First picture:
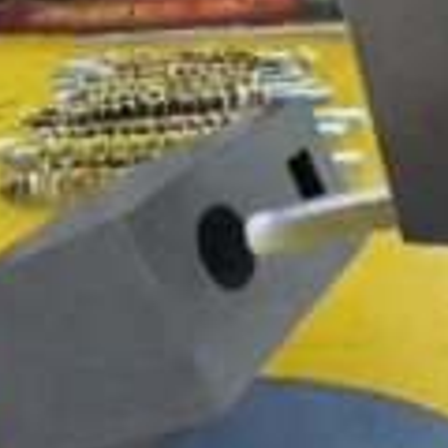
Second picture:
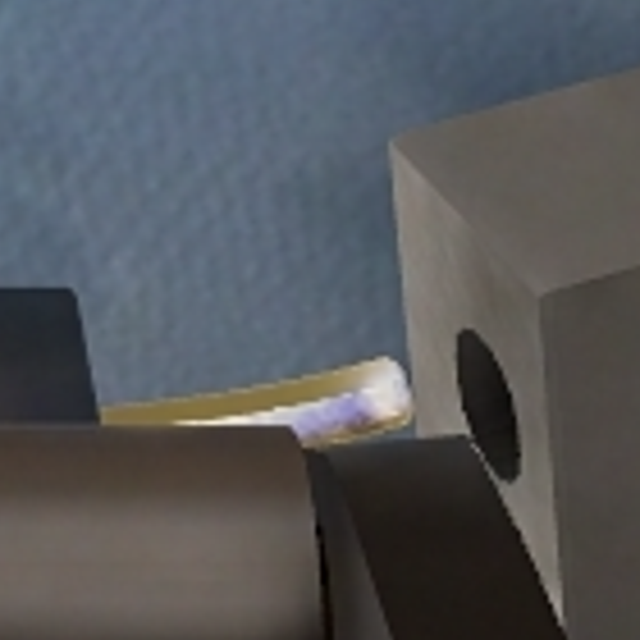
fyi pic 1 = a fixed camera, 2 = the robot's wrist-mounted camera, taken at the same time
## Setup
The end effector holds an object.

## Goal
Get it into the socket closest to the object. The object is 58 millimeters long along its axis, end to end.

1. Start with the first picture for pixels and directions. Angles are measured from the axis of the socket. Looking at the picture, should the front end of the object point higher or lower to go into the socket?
lower

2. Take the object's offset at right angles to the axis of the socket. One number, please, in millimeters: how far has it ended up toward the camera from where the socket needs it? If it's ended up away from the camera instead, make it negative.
+3 mm

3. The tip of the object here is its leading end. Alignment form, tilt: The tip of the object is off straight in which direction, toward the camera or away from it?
The tip is off straight by 5° away from the camera.

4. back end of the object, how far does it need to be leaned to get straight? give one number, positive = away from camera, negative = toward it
+5°
